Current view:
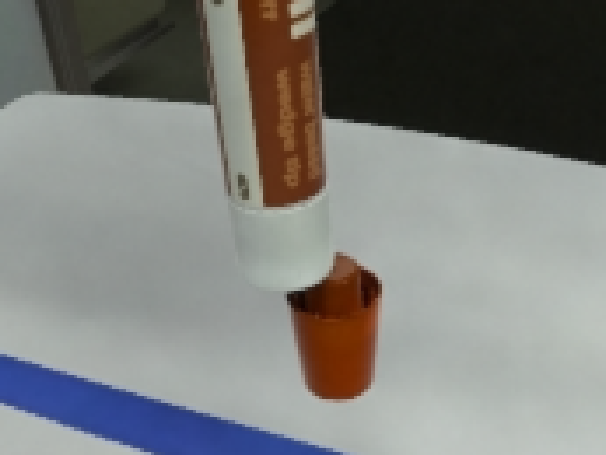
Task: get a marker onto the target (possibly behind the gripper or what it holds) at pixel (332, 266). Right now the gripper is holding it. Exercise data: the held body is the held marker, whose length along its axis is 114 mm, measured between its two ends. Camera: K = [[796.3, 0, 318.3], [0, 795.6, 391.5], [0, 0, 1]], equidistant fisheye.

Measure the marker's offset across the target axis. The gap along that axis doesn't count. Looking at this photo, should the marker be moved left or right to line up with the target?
It should be moved right.

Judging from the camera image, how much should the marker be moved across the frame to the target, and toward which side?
8.4 mm toward the right
